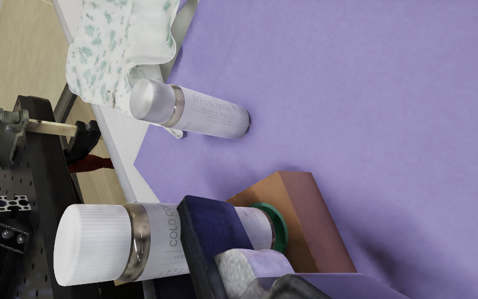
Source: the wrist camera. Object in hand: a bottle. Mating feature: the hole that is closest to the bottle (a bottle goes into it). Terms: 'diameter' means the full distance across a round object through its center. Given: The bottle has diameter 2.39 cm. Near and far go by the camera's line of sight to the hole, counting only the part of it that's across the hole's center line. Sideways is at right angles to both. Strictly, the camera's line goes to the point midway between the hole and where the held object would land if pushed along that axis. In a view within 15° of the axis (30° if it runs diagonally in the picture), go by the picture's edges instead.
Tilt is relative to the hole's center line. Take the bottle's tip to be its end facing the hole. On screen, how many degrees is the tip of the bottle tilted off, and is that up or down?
7°, down
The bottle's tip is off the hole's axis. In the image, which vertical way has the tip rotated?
Down
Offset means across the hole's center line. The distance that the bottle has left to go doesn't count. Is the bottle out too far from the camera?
No
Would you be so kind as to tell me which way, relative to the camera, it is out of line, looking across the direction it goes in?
Toward the camera
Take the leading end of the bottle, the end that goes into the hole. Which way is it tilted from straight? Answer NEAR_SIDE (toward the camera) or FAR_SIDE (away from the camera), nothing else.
NEAR_SIDE
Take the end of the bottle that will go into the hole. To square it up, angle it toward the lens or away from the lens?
Away from the lens
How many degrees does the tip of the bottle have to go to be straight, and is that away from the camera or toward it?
4°, away from the camera
